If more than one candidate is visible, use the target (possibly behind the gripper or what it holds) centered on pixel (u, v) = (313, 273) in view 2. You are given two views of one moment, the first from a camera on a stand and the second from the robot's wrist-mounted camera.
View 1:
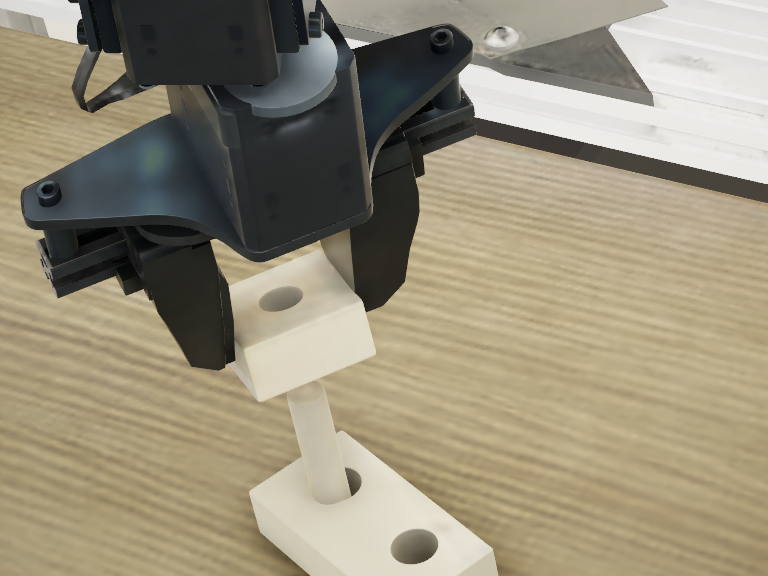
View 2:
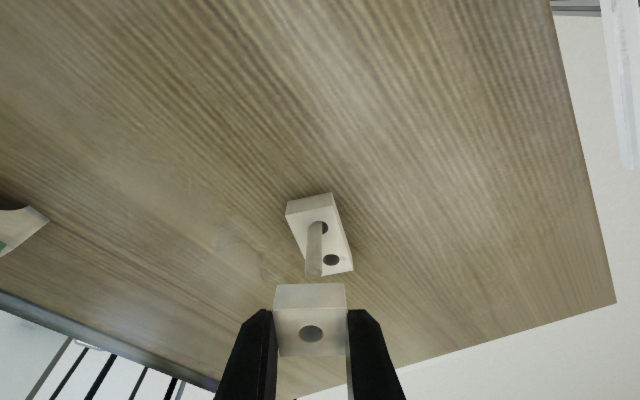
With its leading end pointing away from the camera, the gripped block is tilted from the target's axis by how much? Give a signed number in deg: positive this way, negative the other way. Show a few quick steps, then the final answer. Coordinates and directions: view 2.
If it were straight, the gripped block would be seen about 57° from end-on
It's seen about 47° from end-on
Its rear end leans 57 - 47 = 10° toward the camera, so its leading end points away from the camera
Answer: +10
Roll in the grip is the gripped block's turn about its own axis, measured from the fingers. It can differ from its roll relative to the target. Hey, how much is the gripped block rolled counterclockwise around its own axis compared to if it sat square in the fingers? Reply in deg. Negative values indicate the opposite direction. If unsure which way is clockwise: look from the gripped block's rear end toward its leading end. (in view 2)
+1
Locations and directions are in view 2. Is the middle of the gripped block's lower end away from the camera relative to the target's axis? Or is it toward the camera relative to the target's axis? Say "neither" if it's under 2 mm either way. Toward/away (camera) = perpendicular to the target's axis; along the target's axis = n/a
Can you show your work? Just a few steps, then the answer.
View 2: leading end at (311, 306), target at (313, 273)
View 1: leading end at (296, 352), target at (305, 391)
Let g be the gap along the axis, d the offset away from view 2's camera, and s the offset to the right in view 2
s ≈ -0.2 mm
In view 2 it looks 15.1 mm out along the axis: 0.78 g + 0.63 d = 15.1
In view 1 it looks 9.2 mm out along the axis: 0.74 g - 0.67 d + 0.11 s = 9.2
Solving: g = 16.1 mm, d = 4.0 mm
Answer: Away
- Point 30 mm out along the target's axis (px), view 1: (281, 298)
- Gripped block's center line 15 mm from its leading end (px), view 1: (281, 298)
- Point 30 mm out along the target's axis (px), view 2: (311, 330)
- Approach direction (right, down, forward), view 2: [0.01, -0.58, 0.81]
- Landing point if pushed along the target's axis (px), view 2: (312, 278)
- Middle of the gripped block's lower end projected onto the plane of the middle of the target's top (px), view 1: (309, 402)
